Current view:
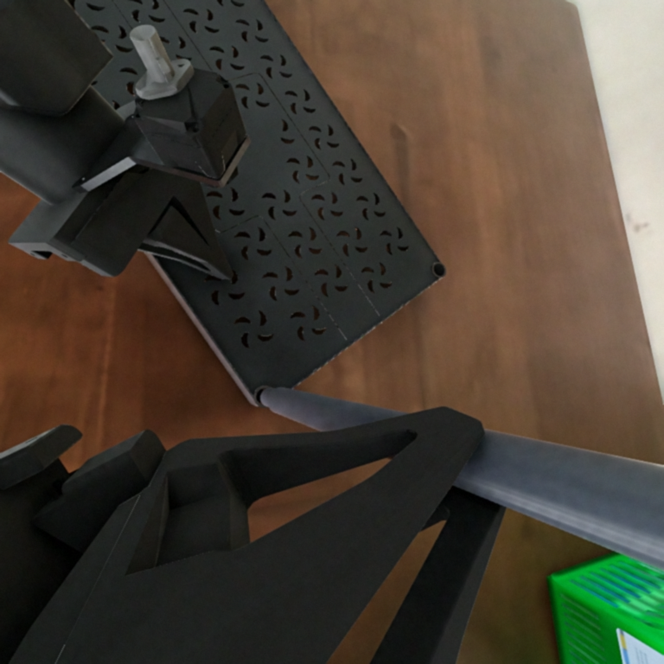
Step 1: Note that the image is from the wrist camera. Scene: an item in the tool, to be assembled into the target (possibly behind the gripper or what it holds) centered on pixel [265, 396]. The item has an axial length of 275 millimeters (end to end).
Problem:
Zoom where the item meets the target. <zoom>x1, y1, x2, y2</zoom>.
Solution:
<zoom>230, 340, 330, 440</zoom>
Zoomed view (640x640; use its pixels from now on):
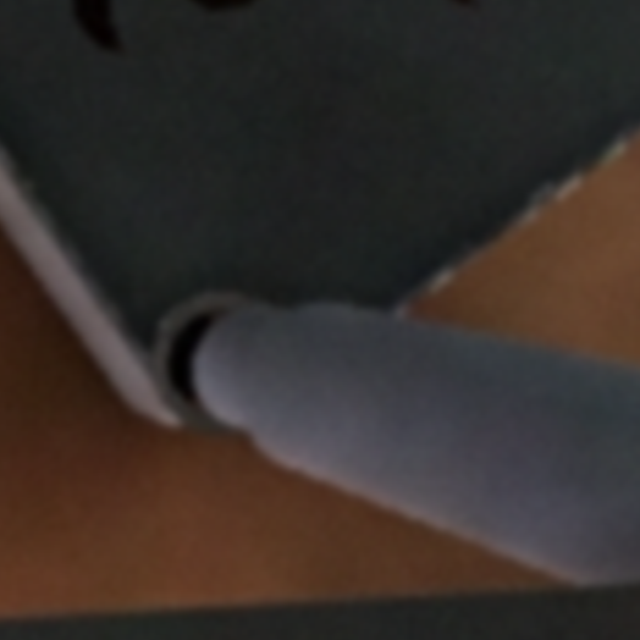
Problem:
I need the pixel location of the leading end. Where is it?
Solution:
[252, 365]
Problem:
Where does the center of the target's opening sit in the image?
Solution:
[223, 362]
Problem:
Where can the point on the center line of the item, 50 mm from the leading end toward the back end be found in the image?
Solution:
[465, 429]
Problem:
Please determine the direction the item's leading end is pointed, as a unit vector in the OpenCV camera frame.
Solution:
[-0.53, 0.07, 0.85]
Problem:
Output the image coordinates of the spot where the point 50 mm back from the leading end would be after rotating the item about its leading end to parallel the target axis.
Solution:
[321, 377]
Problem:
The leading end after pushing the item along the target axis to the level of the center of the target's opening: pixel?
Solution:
[224, 360]
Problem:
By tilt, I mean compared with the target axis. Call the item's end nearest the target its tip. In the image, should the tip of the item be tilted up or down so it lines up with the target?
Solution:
down
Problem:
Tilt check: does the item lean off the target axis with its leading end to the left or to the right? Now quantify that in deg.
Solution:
left, 14°
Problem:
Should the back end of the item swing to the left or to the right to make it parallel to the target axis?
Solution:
left
